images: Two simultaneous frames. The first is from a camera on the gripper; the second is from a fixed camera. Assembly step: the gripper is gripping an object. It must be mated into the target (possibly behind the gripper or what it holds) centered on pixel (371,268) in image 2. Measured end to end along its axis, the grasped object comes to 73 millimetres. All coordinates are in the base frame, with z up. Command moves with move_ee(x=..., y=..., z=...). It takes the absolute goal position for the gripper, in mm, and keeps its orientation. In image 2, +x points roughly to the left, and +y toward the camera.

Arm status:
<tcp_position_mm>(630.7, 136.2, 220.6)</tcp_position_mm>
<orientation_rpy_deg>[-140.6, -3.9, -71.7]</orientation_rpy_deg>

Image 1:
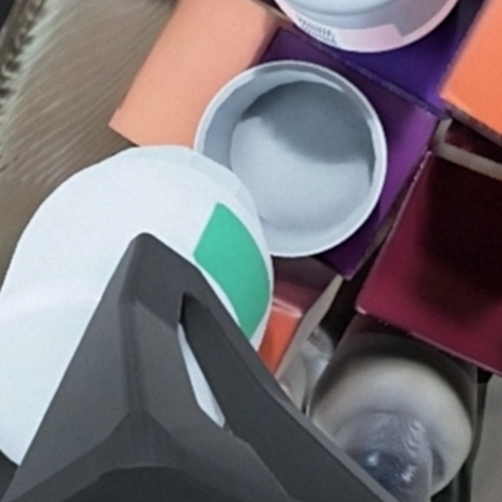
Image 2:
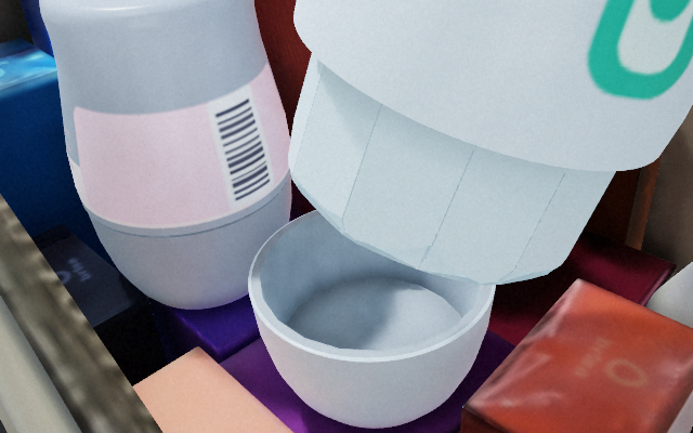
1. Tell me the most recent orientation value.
[-140.6, -3.9, -71.7]
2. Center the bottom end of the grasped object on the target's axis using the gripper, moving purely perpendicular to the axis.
move_ee(x=638.7, y=110.3, z=220.6)
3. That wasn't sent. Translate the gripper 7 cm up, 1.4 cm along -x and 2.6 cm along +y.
move_ee(x=616.7, y=162.2, z=290.6)
